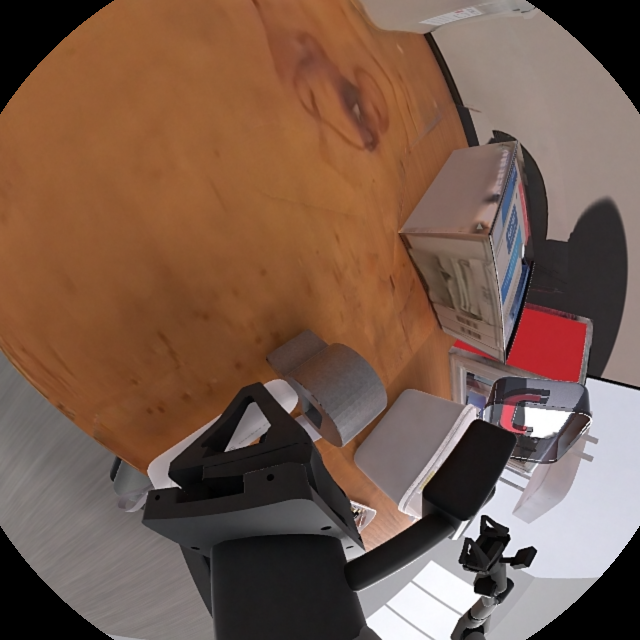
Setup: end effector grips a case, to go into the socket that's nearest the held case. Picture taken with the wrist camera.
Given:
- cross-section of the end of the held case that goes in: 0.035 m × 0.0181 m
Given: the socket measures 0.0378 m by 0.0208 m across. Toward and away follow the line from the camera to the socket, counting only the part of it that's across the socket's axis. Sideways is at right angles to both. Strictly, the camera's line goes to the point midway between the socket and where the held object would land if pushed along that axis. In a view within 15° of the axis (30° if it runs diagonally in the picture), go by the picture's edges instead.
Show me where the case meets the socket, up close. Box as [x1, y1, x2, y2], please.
[220, 300, 360, 440]
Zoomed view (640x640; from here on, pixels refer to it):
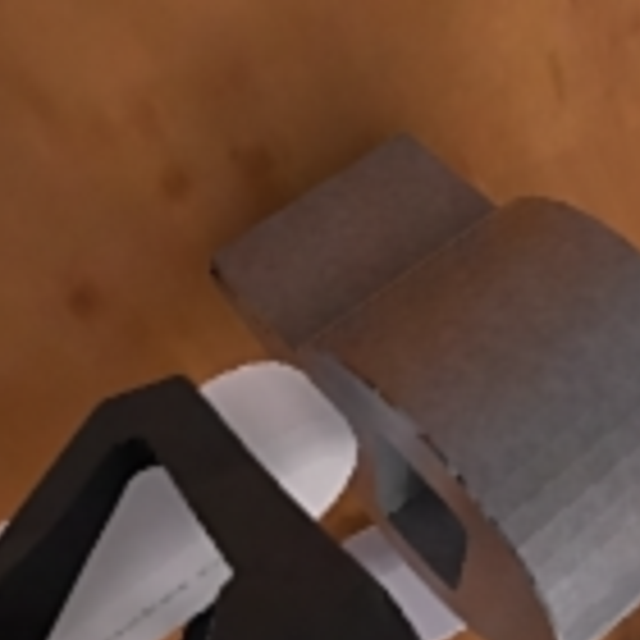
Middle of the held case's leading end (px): [330, 408]
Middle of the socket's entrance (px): [418, 518]
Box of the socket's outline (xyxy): [375, 424, 470, 597]
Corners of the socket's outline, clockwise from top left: [375, 424], [470, 529], [456, 597], [377, 508]
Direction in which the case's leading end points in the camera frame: [0.74, -0.49, 0.46]
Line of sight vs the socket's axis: 77°
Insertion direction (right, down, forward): [0.76, -0.48, 0.44]
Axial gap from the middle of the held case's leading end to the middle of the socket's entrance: 1.3 mm
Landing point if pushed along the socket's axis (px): [337, 404]
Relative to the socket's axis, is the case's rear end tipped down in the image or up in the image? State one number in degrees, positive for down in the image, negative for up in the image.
1
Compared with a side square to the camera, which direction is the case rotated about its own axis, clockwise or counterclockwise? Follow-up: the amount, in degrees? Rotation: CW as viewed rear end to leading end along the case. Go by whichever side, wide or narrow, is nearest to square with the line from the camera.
Counterclockwise, 21°
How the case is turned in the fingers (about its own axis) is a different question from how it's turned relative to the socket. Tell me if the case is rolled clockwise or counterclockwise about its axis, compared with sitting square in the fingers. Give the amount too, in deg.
Clockwise, 29°
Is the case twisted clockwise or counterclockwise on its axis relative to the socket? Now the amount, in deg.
Counterclockwise, 1°
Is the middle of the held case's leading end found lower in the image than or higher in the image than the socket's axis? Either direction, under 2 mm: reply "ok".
Higher
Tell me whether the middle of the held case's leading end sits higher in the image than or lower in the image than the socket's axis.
Higher
